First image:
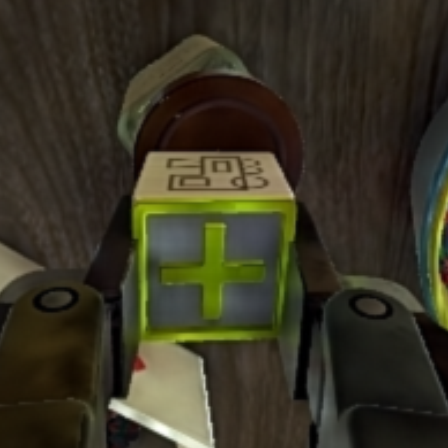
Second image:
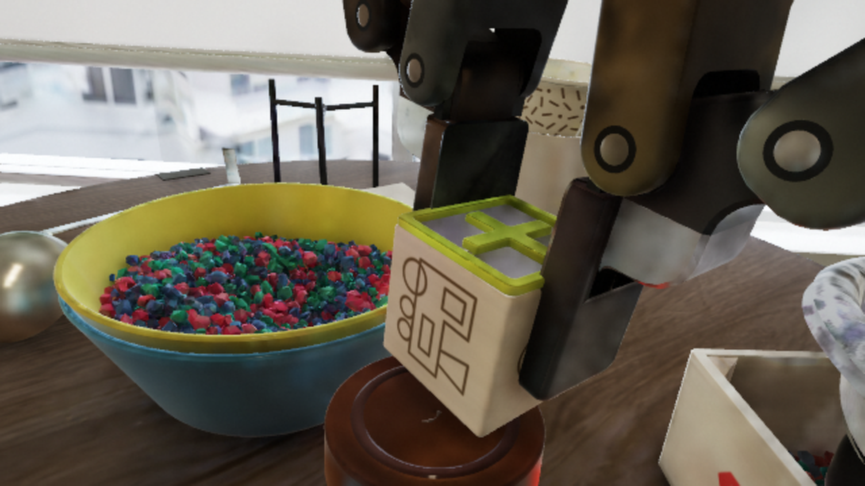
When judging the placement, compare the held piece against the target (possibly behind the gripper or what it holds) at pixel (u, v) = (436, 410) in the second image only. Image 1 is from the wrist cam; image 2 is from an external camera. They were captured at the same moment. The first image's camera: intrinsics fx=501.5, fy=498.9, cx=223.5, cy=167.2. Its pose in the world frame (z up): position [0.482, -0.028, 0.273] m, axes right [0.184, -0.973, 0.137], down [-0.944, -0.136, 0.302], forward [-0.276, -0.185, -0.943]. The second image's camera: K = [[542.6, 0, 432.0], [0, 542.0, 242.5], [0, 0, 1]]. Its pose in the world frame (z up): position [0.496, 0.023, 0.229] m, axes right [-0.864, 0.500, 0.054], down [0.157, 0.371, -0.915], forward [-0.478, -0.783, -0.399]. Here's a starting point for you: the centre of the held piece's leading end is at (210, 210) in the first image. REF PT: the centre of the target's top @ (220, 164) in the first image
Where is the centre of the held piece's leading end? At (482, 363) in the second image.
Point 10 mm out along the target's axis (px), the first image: (226, 176)
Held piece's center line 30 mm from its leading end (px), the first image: (212, 275)
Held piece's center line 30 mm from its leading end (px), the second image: (510, 230)
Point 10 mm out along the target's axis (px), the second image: (438, 370)
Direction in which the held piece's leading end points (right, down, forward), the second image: [-0.12, 0.88, 0.46]
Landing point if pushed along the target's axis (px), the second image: (477, 404)
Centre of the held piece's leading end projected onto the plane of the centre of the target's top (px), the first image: (205, 194)
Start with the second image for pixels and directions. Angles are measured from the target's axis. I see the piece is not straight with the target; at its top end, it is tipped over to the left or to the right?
It is tipped to the right.
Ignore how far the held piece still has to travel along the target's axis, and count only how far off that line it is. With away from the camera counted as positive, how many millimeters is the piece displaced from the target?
3.1 mm
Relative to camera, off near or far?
Far
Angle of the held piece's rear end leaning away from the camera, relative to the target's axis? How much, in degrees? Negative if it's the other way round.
-4
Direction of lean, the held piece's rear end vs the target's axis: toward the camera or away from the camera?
Toward
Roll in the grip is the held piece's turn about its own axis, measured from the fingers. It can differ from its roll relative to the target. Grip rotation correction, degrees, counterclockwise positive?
-2°
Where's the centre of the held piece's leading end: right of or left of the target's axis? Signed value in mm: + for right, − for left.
8.4
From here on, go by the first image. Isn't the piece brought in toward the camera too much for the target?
No
